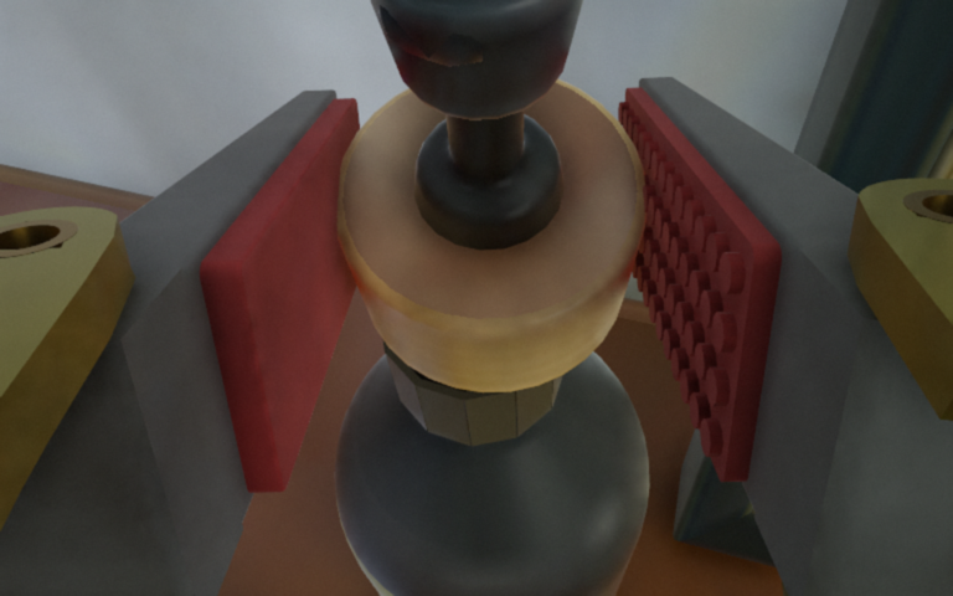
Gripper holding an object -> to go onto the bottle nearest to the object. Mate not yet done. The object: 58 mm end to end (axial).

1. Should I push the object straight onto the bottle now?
Not yet. Swing the object's top 8 degrees to the far side, pivoting on its lower end. Move the object 4 mm left and 5 mm to the far side. Then guide it straight on.
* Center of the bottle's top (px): (472, 313)
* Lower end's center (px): (493, 271)
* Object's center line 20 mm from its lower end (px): (489, 194)
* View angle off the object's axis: 27 degrees
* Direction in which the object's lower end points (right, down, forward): [0.05, 0.43, 0.90]
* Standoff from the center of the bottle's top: 19 mm
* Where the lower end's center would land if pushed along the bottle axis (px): (498, 338)
